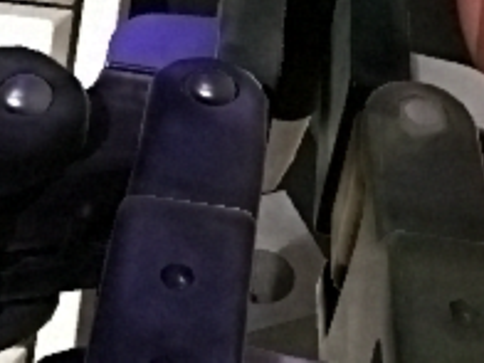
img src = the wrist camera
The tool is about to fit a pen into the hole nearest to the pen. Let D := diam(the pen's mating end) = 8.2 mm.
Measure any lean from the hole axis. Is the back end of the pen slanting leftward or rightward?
It slants rightward.
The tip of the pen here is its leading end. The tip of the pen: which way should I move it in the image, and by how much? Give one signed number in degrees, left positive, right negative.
-4°
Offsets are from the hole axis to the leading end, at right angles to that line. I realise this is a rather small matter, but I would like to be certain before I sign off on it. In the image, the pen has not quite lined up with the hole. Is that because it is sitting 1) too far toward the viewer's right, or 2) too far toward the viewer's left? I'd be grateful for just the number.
2
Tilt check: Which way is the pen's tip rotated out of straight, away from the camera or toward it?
The tip is rotated 6° away from the camera.
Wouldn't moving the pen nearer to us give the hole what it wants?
No
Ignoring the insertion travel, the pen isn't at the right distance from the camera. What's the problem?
It's too close to the camera.
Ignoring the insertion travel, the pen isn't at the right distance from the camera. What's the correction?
Move it farther from the camera.
